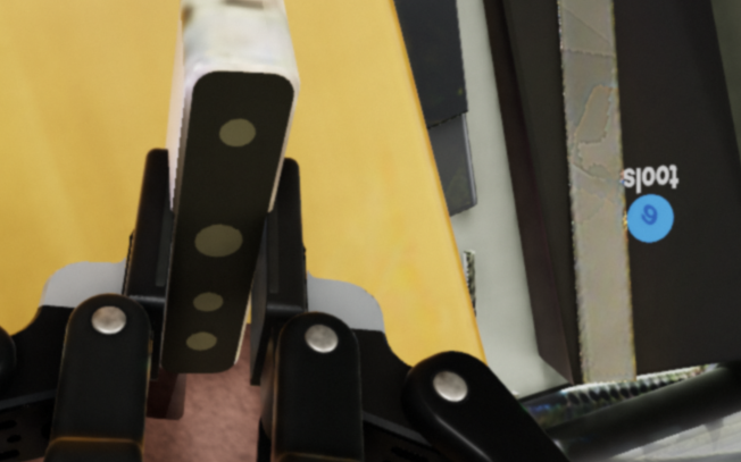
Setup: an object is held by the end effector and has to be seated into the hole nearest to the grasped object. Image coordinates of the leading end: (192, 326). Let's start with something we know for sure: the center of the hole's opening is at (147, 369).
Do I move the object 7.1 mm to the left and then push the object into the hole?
Not yet. Swing the object's back end 5° to the right and 9° away from the viewer, pivoting on its leading end. Turn it 7° clockwise, as seen from its back end. Then make that move, and guide it straight in.
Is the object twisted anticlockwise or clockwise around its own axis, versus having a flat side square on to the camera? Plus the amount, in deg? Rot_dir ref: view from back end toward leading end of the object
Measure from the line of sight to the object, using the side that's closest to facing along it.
10° anticlockwise
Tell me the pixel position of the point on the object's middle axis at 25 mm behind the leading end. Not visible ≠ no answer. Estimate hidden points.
(204, 252)
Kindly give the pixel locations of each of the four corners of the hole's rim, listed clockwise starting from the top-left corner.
(114, 321), (189, 334), (183, 423), (99, 409)
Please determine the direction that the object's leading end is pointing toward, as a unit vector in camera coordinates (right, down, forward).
[-0.13, 0.73, 0.67]
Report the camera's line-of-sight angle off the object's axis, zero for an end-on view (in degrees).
36
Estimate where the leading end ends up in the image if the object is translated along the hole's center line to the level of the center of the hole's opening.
(177, 377)
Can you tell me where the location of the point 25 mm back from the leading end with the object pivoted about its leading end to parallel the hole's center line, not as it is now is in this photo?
(217, 241)
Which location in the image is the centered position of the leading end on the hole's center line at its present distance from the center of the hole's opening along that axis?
(160, 318)
